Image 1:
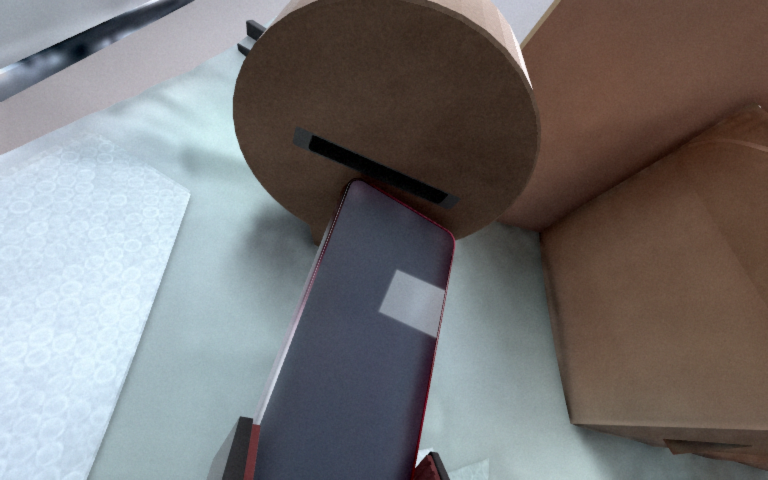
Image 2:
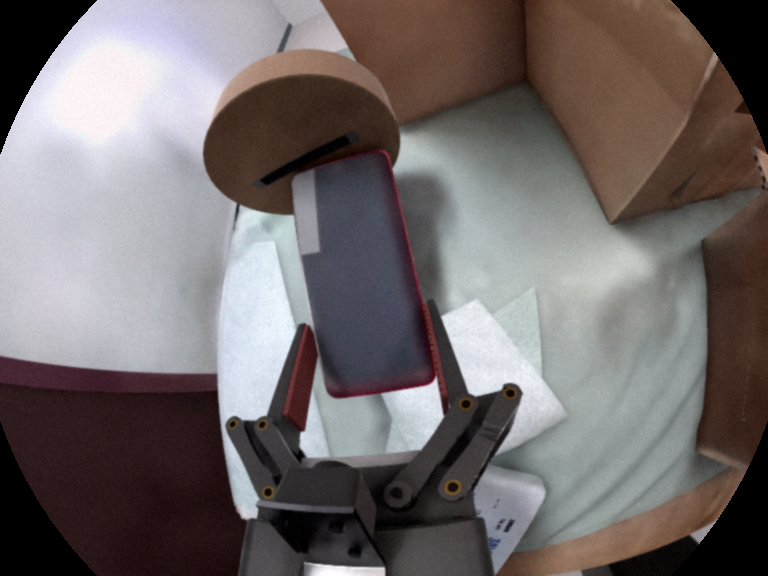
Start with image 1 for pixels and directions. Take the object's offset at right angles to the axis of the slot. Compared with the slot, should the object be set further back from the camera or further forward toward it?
Further forward

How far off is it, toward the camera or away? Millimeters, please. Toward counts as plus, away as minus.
-22 mm

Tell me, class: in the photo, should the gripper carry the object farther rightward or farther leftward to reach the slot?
It should carry it farther leftward.

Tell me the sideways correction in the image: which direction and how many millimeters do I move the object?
Left, 16 mm

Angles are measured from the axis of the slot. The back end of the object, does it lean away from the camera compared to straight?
Yes

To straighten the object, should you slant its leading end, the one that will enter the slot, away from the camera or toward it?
away

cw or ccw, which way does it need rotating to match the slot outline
ccw

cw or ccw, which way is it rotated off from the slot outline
cw

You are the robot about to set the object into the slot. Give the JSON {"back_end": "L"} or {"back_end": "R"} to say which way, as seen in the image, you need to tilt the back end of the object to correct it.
{"back_end": "R"}

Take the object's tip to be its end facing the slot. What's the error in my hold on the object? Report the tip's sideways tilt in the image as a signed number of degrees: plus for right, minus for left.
7°

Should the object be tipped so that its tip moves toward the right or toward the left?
Its tip should move toward the left.
